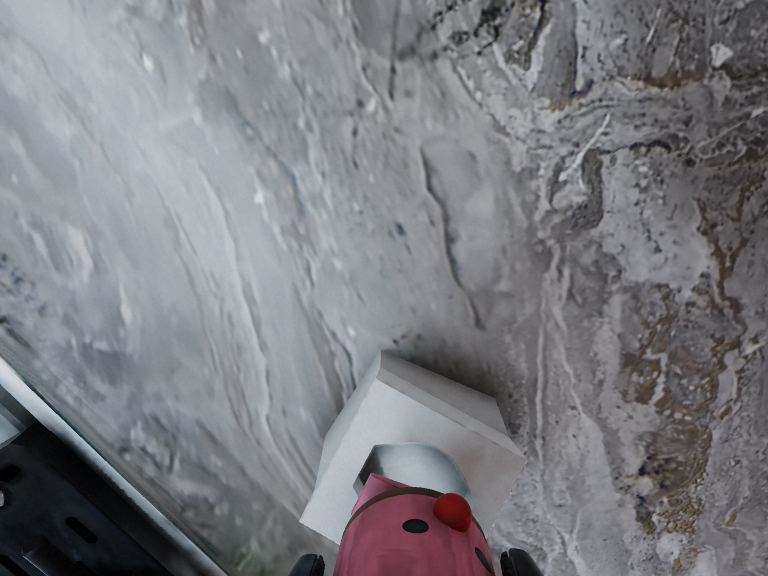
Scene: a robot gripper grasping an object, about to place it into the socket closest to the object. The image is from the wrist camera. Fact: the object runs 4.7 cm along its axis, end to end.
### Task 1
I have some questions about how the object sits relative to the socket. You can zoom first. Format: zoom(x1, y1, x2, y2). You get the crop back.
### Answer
zoom(270, 306, 540, 576)
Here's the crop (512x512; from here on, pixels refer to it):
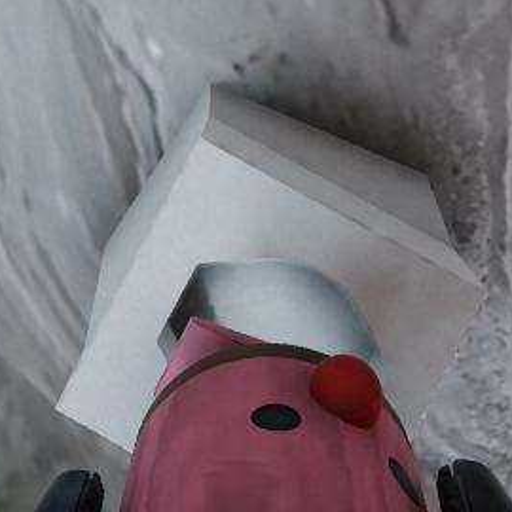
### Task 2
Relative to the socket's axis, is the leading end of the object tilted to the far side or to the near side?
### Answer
near side
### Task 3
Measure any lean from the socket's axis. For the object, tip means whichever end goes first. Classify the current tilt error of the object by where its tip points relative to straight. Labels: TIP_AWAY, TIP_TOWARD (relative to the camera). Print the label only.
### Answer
TIP_TOWARD
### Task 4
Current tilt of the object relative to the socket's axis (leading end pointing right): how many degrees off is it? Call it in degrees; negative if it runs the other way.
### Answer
1
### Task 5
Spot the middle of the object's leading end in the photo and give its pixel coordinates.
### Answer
(271, 397)
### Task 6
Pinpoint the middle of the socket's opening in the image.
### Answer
(272, 356)
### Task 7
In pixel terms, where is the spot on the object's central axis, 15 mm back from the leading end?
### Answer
(272, 471)
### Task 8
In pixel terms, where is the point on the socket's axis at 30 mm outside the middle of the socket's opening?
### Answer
(278, 460)
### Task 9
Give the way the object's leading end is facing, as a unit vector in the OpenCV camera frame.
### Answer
[0.06, -0.09, 0.99]
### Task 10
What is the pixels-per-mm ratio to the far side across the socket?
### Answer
6.8
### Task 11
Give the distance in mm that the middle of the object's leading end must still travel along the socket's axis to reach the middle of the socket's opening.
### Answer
13.2 mm
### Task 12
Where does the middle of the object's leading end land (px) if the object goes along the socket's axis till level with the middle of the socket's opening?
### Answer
(269, 358)
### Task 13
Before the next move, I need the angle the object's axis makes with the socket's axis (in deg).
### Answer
8 deg
